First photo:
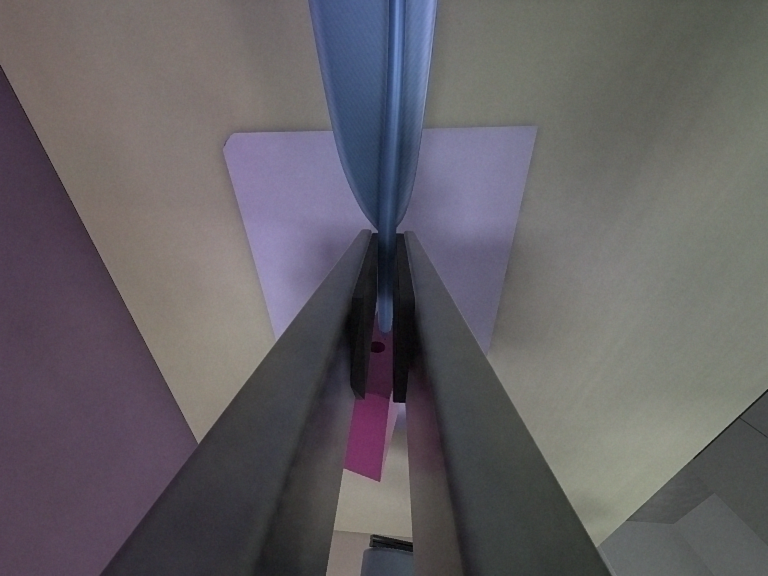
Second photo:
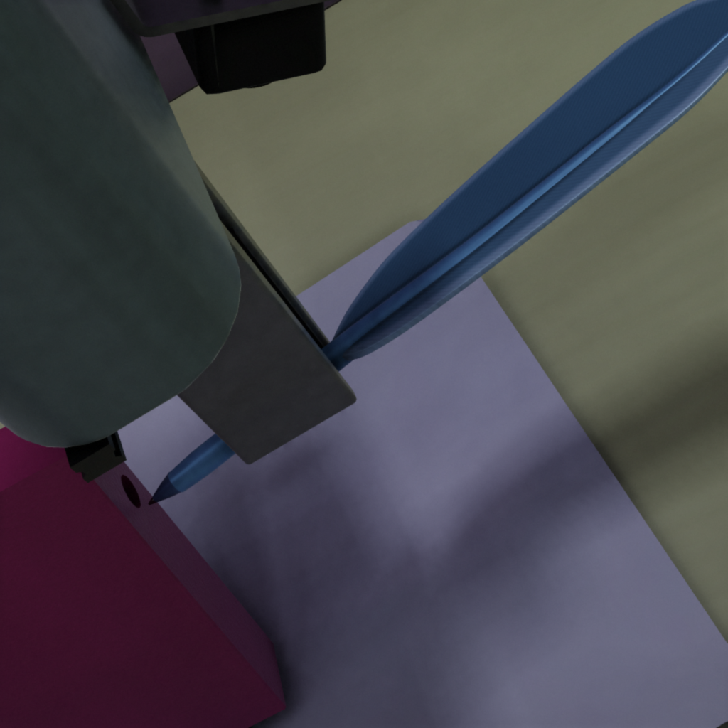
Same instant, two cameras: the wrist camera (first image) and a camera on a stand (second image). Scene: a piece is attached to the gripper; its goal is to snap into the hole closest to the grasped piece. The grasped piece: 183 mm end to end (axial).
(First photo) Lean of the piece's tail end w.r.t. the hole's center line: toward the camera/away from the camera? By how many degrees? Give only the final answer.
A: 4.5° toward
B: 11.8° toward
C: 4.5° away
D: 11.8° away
B

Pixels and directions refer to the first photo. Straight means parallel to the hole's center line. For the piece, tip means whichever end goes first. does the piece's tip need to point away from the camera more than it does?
no

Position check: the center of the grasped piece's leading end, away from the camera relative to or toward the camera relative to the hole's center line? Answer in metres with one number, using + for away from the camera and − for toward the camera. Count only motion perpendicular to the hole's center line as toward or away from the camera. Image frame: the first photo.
+0.0028

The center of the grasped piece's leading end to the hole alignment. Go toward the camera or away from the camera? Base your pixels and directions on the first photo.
toward

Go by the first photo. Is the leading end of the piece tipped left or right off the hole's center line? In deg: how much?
right, 3.5°

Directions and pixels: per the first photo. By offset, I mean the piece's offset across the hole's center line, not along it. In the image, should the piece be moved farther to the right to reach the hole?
No

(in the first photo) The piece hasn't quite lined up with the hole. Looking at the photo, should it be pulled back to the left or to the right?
It should be pulled back to the left.
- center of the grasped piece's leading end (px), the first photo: (384, 340)
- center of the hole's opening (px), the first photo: (376, 346)
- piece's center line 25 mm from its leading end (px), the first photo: (384, 303)
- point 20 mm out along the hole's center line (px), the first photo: (378, 313)
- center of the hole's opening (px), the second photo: (130, 491)
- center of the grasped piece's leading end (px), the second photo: (148, 504)
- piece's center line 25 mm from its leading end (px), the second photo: (225, 441)
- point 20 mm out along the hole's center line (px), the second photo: (202, 452)
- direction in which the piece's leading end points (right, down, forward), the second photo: [-0.76, 0.61, 0.22]
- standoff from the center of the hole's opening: 0.0026 m
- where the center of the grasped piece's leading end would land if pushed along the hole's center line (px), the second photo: (139, 509)
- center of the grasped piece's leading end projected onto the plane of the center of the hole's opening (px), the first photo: (384, 343)

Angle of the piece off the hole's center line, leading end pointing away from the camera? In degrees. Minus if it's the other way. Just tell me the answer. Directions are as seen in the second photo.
+6.8

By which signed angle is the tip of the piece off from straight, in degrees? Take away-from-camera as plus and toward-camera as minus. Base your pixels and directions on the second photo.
+6.8°

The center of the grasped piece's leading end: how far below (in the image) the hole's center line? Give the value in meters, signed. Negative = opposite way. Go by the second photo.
+0.0048

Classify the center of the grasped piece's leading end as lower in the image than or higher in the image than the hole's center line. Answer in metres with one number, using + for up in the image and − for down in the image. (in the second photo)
-0.0048
